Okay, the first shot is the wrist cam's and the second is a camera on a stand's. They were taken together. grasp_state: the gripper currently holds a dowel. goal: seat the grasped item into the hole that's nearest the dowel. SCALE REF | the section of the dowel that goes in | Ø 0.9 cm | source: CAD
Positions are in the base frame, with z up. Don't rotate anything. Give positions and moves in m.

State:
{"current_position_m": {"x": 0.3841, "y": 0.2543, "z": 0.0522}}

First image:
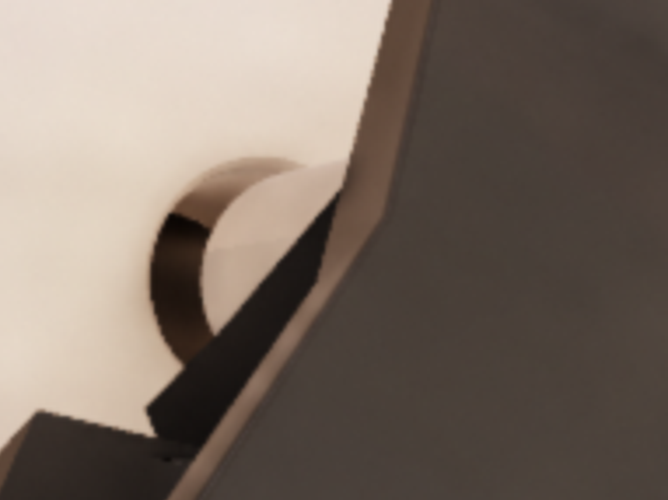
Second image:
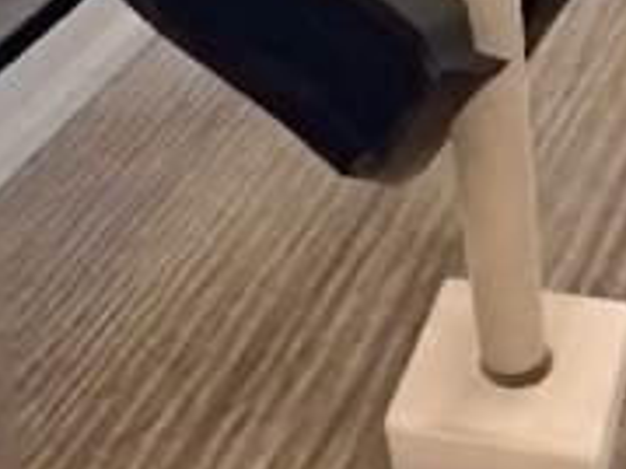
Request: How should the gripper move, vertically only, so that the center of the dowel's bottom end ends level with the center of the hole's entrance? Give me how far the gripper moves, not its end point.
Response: {"x": 0.0000, "y": 0.0000, "z": -0.0021}
